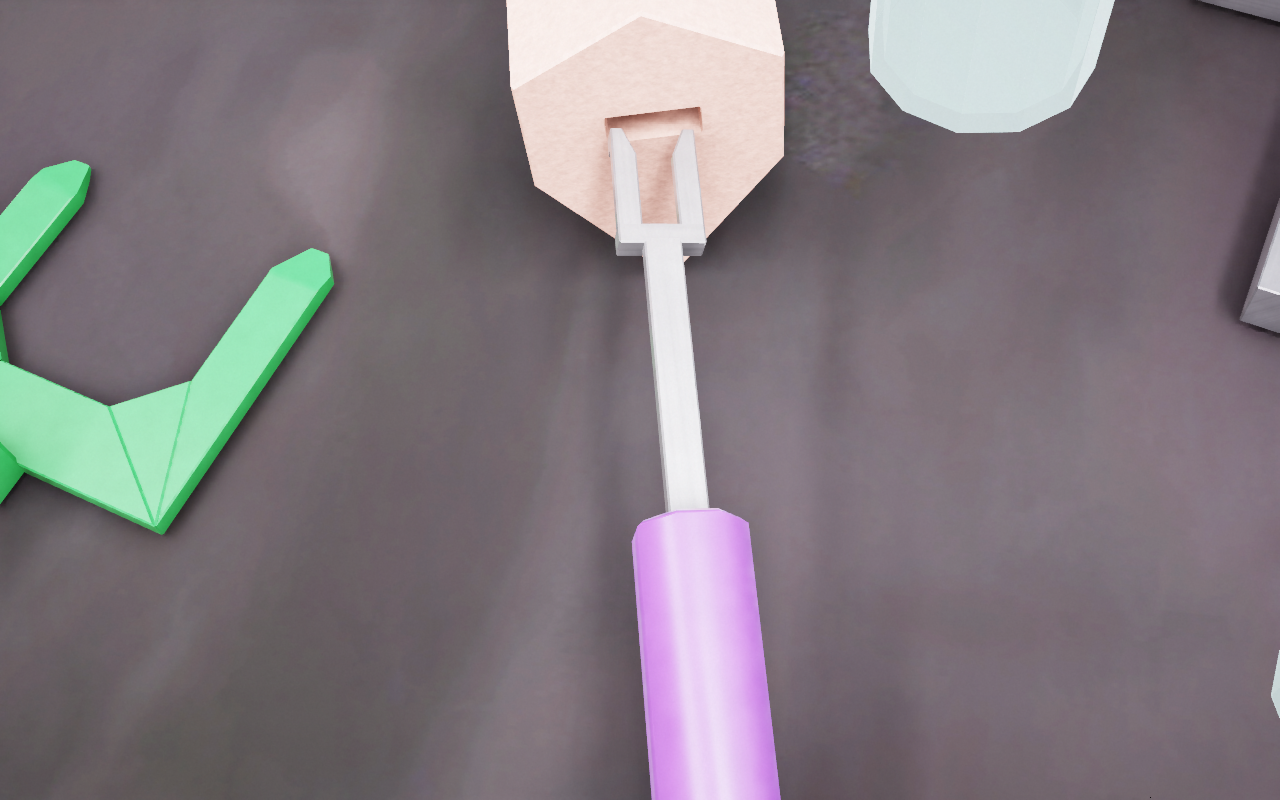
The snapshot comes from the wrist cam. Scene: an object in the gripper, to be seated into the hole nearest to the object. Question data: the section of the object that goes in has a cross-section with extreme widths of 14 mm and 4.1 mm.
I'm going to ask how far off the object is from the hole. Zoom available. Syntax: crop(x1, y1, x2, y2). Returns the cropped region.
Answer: crop(470, 50, 850, 430)
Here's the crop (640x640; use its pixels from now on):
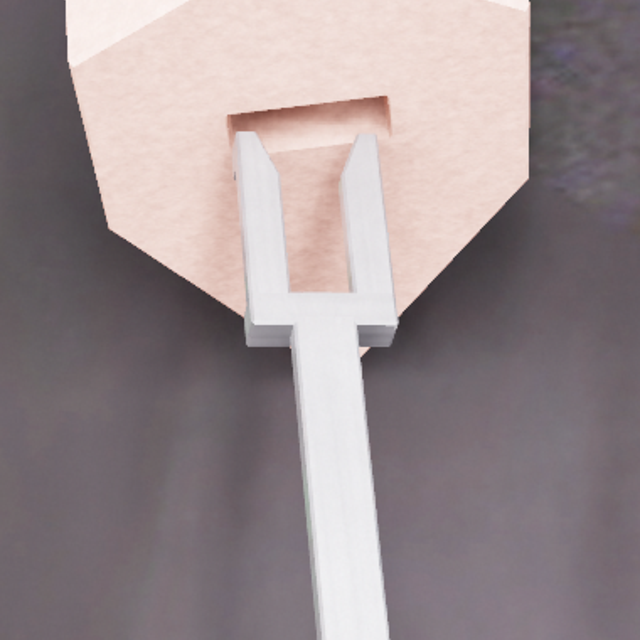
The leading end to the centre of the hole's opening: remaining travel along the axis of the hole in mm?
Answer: 2 mm
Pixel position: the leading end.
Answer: (304, 143)
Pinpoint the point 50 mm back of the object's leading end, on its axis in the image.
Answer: (348, 603)
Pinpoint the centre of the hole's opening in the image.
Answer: (309, 126)
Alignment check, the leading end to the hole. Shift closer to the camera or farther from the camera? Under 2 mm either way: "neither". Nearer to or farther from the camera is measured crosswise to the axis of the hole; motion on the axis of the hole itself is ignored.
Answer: neither
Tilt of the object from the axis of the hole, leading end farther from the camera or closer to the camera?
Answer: Closer
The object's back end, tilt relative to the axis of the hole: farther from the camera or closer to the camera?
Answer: Farther
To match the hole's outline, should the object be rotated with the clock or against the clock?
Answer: against
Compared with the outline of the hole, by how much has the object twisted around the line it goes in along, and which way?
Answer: Clockwise, 12.2°.
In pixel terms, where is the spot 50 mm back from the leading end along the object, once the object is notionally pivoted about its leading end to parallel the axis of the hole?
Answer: (352, 580)
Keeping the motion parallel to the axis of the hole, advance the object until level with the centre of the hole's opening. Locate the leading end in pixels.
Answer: (302, 125)
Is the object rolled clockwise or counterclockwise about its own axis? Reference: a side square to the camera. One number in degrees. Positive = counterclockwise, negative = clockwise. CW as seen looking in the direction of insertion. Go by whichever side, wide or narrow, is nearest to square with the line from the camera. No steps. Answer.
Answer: -11.2
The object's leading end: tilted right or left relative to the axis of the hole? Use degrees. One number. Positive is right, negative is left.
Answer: 0.7
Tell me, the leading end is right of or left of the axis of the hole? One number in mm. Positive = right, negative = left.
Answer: -1
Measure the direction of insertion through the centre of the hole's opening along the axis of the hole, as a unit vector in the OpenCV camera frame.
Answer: [-0.08, -0.86, 0.50]
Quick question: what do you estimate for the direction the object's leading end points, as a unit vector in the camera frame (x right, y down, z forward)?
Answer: [-0.08, -0.90, 0.42]
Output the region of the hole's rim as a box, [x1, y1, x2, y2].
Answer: [224, 94, 392, 157]
